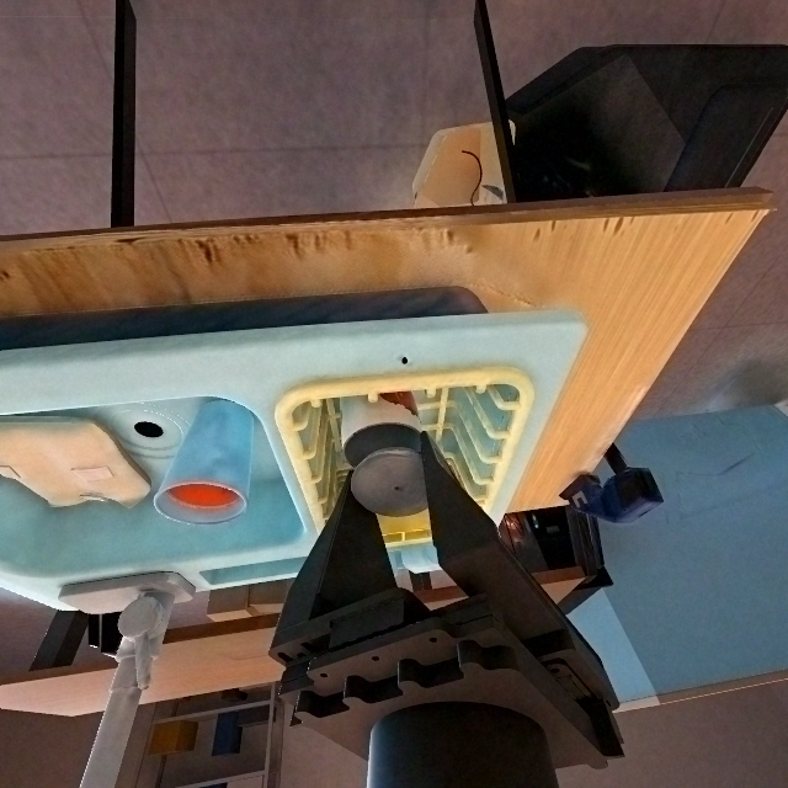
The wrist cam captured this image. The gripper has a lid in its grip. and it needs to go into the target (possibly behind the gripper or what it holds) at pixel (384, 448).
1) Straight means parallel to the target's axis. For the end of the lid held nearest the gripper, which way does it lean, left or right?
left

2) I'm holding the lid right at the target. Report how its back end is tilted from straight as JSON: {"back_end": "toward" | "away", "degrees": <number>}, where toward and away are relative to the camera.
{"back_end": "toward", "degrees": 13}

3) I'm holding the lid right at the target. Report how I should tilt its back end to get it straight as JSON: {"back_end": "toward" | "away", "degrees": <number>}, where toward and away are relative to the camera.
{"back_end": "away", "degrees": 13}

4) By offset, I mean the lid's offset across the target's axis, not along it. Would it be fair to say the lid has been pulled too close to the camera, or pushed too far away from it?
pushed

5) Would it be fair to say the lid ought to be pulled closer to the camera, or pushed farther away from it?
pulled

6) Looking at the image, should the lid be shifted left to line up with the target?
Yes

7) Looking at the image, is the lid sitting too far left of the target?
No
